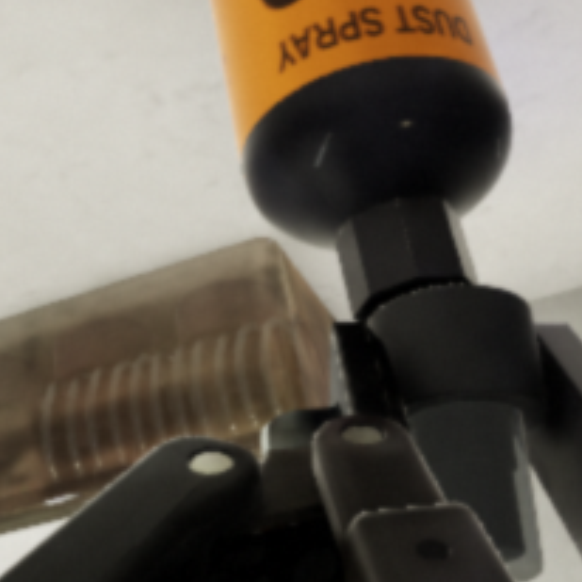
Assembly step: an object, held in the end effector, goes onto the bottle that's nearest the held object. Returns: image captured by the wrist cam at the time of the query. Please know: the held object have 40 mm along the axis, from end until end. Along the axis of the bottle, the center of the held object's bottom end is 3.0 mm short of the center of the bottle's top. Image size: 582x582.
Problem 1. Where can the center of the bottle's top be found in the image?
[416, 305]
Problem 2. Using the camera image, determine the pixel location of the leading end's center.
[447, 320]
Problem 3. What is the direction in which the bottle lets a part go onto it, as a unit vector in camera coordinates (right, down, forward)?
[-0.15, -0.86, 0.48]
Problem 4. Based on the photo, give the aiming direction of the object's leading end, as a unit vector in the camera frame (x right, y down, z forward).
[-0.02, -0.87, 0.50]
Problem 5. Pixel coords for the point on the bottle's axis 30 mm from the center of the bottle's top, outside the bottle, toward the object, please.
[465, 488]
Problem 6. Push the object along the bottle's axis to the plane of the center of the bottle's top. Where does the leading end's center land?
[442, 303]
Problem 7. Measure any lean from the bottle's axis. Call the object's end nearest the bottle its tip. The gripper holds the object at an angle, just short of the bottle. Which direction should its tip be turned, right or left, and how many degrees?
Left, 7 degrees
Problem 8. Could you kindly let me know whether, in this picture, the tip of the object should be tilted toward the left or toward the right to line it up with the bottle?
The tip should be tilted toward the left.
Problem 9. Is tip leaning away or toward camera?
away
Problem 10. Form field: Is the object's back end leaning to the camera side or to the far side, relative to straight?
The back end leans 3° to the camera side.
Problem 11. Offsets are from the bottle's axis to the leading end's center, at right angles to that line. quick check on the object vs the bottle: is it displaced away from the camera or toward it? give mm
away from the camera, 1.8 mm
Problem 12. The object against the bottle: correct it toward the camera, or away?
toward the camera
